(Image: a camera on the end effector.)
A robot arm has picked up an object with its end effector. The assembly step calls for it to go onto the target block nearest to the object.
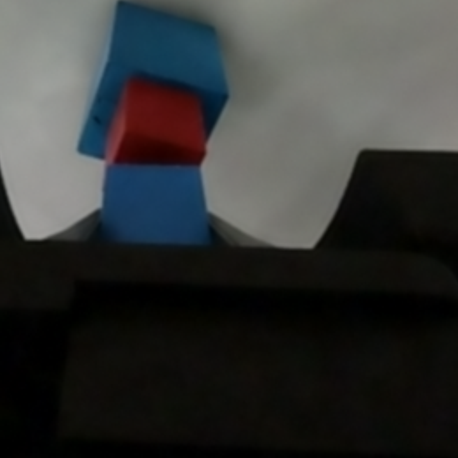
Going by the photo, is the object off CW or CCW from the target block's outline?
It's off 18° CCW.
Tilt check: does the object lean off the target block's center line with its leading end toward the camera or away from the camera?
Away
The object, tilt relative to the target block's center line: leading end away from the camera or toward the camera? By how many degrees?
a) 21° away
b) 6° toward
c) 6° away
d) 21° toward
c
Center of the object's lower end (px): [152, 202]
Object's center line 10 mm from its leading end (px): [153, 229]
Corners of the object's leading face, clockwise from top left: [105, 162], [200, 164], [198, 240], [107, 238]
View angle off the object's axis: 44°
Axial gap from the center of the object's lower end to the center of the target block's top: 10.8 mm
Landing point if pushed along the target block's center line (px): [152, 174]
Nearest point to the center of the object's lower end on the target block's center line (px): [152, 202]
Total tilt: 6°
